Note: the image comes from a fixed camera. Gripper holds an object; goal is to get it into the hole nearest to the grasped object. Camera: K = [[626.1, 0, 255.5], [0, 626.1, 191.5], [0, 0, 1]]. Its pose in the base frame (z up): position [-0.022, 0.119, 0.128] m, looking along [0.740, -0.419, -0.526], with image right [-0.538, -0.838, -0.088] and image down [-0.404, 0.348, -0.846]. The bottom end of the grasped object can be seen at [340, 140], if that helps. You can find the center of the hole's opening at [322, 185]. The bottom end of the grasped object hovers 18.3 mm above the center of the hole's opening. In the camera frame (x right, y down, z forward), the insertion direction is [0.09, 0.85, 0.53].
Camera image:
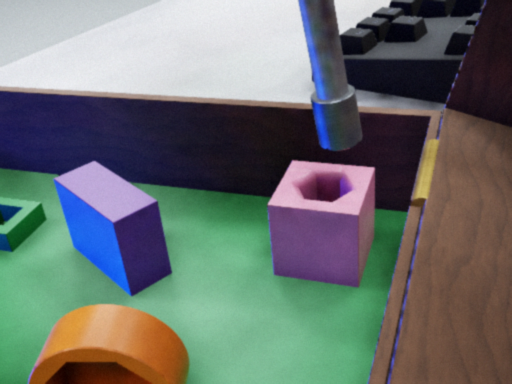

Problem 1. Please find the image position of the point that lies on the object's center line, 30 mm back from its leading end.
[321, 31]
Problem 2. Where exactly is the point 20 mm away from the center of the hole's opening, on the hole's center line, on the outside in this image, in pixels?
[320, 123]
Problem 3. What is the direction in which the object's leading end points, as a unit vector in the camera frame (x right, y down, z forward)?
[0.23, 0.83, 0.52]
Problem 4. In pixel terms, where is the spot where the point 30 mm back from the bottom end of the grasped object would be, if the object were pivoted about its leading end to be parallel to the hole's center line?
[338, 29]
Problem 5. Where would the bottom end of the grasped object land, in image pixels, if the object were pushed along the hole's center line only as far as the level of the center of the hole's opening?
[342, 198]
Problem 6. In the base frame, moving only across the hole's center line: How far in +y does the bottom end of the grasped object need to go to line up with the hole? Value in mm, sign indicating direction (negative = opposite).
-0.3
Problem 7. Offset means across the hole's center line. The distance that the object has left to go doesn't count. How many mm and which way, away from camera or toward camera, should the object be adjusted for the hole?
7.4 mm away from the camera.
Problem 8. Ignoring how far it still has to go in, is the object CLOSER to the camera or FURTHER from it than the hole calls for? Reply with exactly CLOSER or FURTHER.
CLOSER
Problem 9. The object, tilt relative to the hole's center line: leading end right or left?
Right
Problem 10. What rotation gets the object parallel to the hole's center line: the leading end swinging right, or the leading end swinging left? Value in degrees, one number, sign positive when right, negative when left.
-8
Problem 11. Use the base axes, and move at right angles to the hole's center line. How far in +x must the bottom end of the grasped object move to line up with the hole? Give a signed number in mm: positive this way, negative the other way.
+9.2
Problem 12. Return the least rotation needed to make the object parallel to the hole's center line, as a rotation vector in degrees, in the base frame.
[7, -4, 0]
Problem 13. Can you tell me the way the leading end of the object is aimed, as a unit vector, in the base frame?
[-0.07, -0.12, -0.99]
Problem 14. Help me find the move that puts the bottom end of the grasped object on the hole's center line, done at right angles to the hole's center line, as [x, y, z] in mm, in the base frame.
[9.2, -0.3, 0.0]
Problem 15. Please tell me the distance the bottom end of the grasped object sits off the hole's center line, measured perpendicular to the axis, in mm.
9.2 mm
